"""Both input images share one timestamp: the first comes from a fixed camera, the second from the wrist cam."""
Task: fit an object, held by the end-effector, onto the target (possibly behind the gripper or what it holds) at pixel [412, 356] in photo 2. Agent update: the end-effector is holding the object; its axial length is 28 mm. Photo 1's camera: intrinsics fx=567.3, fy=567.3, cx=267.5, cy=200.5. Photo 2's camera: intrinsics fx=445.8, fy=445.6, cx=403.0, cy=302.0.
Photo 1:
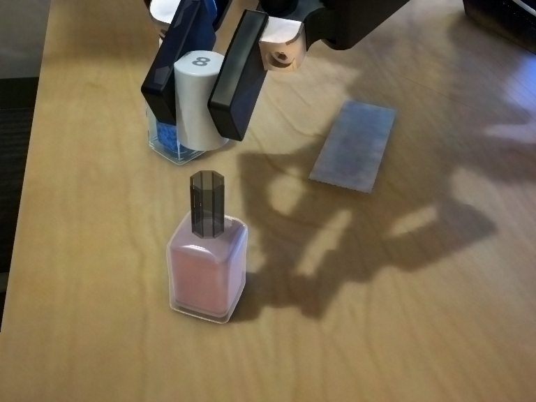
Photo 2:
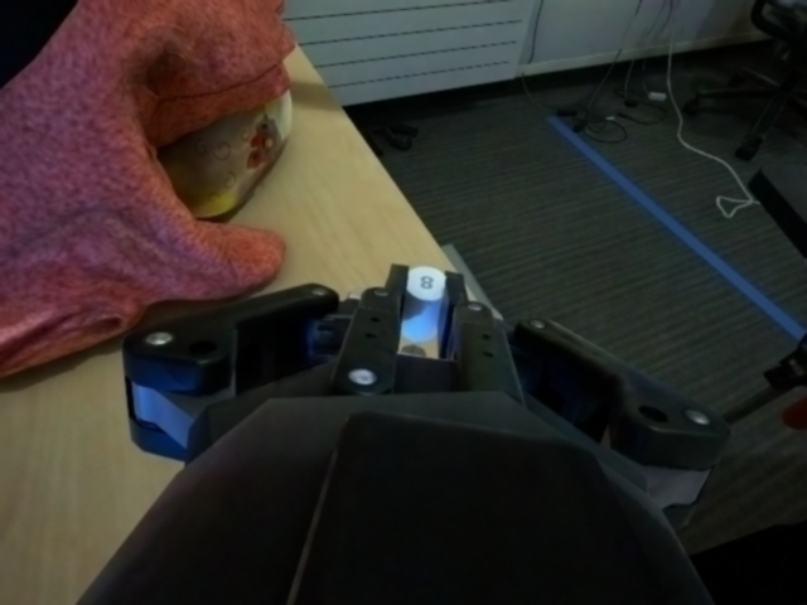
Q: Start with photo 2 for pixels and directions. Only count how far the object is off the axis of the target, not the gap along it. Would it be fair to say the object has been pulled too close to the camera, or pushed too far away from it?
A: pushed
